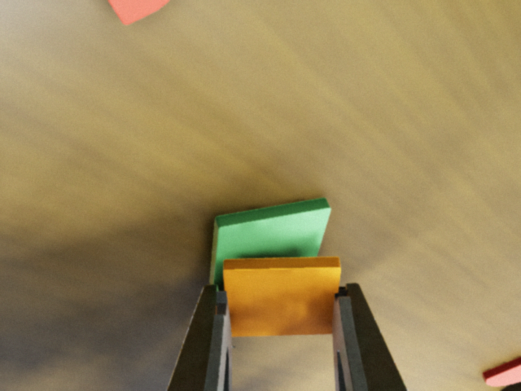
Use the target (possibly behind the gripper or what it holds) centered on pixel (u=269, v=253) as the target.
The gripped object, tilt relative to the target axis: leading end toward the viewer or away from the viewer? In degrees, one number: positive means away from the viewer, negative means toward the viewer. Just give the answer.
10

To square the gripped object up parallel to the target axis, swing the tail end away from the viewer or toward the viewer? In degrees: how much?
Away, 10 degrees

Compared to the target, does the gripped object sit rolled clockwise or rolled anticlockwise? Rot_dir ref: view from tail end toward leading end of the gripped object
Anticlockwise

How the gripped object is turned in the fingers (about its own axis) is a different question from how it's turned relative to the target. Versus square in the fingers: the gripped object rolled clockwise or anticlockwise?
Clockwise

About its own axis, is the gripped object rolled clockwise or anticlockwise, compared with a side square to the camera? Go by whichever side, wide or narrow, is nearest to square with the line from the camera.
Clockwise

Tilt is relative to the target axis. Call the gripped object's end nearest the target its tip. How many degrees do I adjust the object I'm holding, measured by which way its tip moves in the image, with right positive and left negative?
-14°

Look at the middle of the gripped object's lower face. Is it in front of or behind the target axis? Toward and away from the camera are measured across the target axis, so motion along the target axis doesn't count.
Behind

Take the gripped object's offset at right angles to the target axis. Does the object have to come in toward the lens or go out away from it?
in
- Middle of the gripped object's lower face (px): (280, 292)
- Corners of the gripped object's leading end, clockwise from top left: (223, 258), (339, 255), (331, 322), (228, 325)
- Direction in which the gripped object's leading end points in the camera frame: [-0.02, -0.70, 0.72]
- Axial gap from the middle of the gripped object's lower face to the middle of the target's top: 5.6 mm
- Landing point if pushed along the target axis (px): (272, 272)
